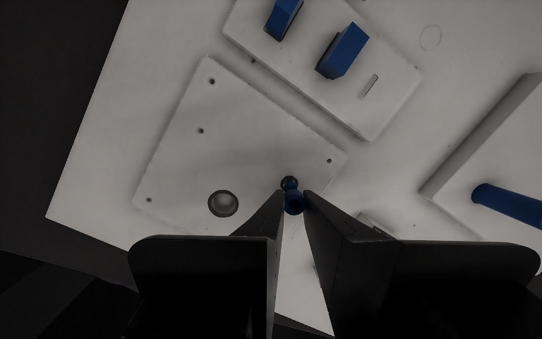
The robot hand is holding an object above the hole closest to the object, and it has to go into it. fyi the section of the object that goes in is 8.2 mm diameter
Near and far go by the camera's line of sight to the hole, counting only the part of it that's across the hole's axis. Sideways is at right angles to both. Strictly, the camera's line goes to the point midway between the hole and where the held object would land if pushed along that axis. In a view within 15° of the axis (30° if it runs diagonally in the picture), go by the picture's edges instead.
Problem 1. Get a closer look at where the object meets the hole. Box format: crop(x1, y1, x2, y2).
crop(240, 140, 340, 240)
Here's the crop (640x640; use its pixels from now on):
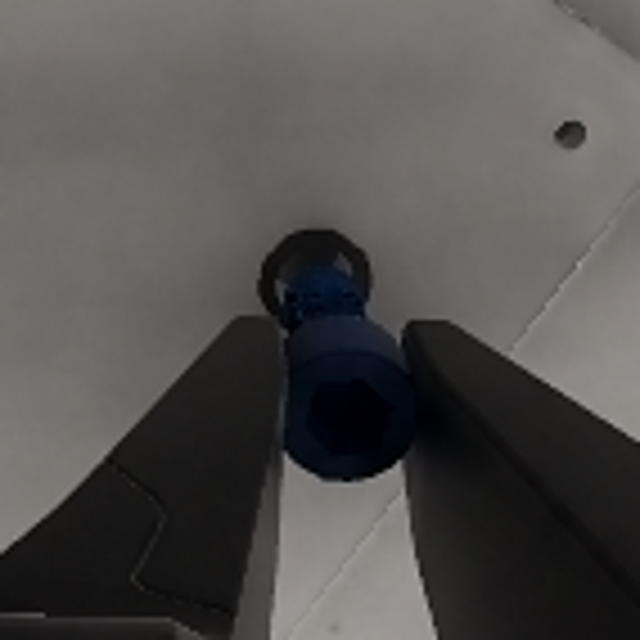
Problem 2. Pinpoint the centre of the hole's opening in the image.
(315, 283)
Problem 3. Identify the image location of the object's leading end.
(320, 297)
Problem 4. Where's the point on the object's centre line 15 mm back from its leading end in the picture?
(333, 353)
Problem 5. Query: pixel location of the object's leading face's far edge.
(334, 329)
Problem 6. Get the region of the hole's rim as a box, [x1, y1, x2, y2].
[276, 246, 354, 319]
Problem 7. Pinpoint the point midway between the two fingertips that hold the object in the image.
(322, 370)
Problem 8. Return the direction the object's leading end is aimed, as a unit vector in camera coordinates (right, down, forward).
[0.02, -0.27, 0.96]
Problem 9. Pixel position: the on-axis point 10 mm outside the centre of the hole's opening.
(331, 319)
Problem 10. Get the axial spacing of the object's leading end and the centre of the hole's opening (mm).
3.2
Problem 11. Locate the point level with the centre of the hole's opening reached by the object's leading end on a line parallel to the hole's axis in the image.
(315, 286)
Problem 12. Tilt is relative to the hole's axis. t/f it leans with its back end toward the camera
true
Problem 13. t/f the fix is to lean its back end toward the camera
false
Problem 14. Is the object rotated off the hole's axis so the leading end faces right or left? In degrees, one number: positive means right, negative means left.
4
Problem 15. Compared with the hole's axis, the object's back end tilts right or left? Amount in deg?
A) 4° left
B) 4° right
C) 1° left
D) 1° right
A
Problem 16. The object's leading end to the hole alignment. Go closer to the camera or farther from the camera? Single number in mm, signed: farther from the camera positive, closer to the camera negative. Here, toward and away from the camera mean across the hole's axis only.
-0.3
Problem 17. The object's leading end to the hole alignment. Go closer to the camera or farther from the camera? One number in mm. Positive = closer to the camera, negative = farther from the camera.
0.3
